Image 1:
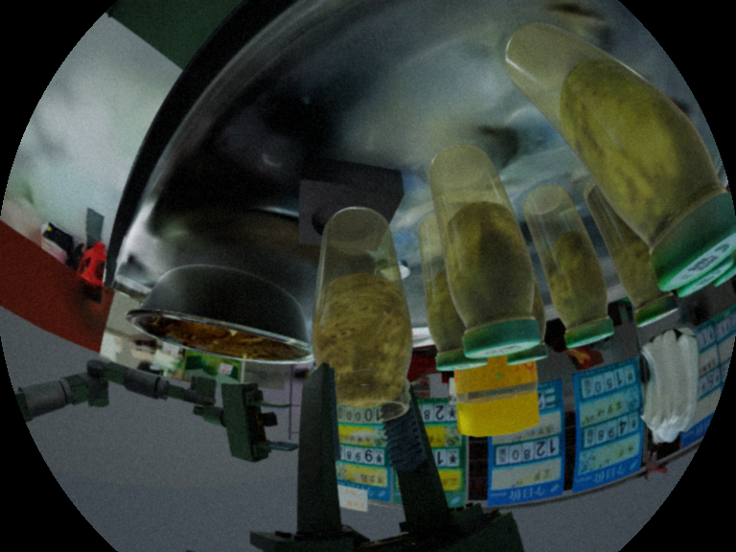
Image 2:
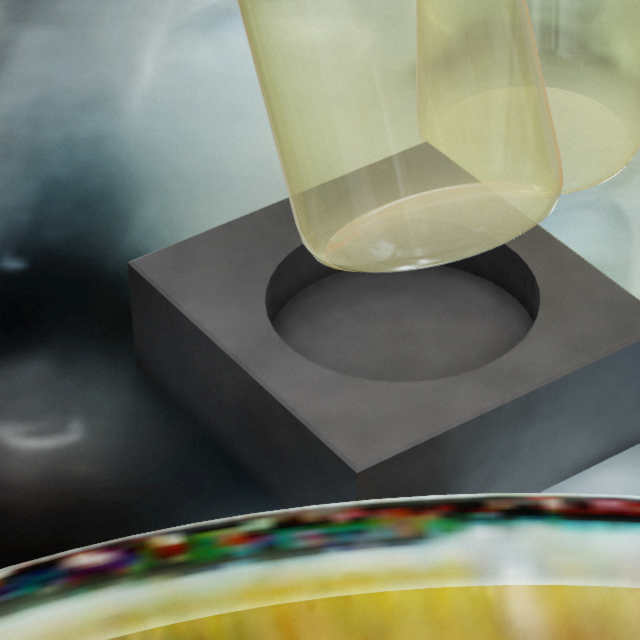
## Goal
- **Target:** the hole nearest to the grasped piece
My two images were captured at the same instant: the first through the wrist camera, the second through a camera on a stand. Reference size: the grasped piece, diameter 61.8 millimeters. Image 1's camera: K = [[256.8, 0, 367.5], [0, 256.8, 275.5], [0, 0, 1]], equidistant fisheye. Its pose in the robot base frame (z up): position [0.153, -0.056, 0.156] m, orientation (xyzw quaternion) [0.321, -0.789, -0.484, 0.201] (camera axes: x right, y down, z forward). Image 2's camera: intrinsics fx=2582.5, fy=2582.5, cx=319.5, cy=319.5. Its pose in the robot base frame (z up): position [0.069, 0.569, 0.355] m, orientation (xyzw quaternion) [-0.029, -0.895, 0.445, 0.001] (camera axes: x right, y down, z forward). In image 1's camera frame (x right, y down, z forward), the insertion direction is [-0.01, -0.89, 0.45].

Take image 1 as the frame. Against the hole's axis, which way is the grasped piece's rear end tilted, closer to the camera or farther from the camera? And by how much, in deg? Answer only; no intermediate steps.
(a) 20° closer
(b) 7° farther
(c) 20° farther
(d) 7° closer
a
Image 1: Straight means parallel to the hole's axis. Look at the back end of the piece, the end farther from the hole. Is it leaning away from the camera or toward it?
Toward it
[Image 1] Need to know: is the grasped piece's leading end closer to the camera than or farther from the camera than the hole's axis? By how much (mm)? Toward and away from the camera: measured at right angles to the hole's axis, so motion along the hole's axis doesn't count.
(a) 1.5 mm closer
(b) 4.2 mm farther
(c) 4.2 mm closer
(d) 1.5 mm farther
a
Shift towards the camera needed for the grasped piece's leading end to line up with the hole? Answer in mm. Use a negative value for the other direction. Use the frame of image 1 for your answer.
-1.5
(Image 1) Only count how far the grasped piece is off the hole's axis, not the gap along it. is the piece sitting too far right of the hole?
yes
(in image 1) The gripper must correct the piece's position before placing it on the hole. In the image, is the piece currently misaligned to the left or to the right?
To the right
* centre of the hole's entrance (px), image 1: (344, 223)
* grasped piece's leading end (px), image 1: (356, 233)
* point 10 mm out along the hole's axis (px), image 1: (343, 231)
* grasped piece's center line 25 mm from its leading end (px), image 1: (357, 249)
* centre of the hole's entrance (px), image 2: (402, 296)
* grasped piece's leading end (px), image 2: (436, 226)
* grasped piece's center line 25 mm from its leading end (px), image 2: (411, 124)
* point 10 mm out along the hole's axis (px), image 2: (402, 260)
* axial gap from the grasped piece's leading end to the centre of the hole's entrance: 12.6 mm
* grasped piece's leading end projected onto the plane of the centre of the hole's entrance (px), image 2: (436, 271)
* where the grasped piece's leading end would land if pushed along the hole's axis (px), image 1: (357, 222)
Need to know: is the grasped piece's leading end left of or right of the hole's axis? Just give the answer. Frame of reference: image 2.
right
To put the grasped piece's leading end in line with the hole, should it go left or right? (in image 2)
left
